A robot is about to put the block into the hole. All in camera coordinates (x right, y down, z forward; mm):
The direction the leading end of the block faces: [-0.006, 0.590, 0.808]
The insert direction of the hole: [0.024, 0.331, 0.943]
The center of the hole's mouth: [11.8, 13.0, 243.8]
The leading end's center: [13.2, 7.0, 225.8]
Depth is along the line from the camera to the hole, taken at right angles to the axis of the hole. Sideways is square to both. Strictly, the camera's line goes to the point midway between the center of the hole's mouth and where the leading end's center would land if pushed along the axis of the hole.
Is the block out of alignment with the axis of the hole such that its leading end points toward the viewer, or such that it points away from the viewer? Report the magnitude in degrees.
16.9° toward
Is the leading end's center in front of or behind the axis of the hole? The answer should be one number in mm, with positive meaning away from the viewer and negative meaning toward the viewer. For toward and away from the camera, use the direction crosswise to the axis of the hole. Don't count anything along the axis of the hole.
-0.1
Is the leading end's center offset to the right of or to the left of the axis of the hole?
Right
